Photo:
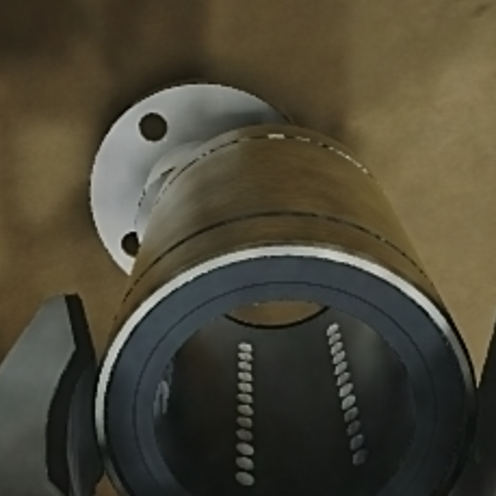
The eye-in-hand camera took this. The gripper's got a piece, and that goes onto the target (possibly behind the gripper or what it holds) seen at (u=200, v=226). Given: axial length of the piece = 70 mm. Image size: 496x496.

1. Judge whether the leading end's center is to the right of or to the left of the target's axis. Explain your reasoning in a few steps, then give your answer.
Leading end at (271,246), target at (200,226)
Gap along the axis ≈ 10.2 mm
Pushed straight on, it lands at (269,230)
Its miss has a component of 69.4 px to the right
Scale that way ≈ 4.58 px/mm
Offset = 69.4 / 4.58 = 15.2 mm
Answer: Right
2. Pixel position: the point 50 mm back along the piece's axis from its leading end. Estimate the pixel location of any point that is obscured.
(279,355)
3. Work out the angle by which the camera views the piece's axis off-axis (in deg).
20 deg
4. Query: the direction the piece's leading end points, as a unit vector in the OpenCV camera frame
[0.00, -0.39, 0.92]
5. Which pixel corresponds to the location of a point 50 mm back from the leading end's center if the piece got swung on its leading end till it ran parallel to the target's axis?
(279,359)
